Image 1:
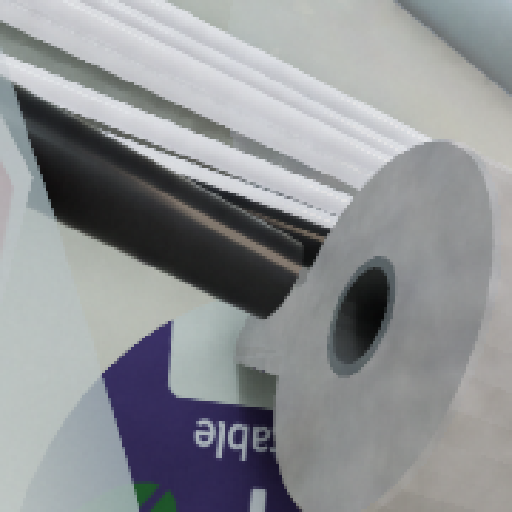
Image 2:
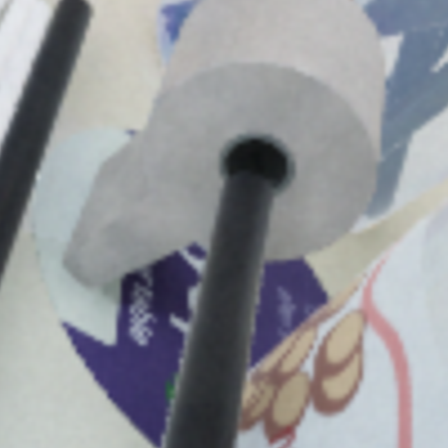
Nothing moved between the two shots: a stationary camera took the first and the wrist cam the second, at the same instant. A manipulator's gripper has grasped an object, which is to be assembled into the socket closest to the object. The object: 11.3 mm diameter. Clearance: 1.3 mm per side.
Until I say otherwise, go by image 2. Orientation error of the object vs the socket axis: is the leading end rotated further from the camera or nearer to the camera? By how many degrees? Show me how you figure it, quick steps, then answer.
If it were straight, the object would be seen about 33° from end-on
It's seen about 26° from end-on
Its rear end leans 33 - 26 = 7° nearer to the camera, so its leading end points further from the camera
So: 7 degrees further

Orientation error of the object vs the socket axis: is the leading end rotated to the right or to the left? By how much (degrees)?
1 degree left
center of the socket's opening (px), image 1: [359, 315]
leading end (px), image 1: [277, 279]
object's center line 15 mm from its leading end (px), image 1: [175, 226]
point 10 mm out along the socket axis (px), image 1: [294, 290]
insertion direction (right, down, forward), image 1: [0.88, 0.37, 0.31]
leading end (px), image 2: [246, 195]
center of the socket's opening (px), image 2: [256, 166]
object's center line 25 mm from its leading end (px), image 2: [236, 250]
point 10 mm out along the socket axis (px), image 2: [251, 190]
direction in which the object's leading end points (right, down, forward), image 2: [0.17, -0.43, 0.88]
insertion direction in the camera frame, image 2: [0.21, -0.54, 0.82]
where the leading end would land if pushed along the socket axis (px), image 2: [253, 165]
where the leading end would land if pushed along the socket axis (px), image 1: [359, 311]
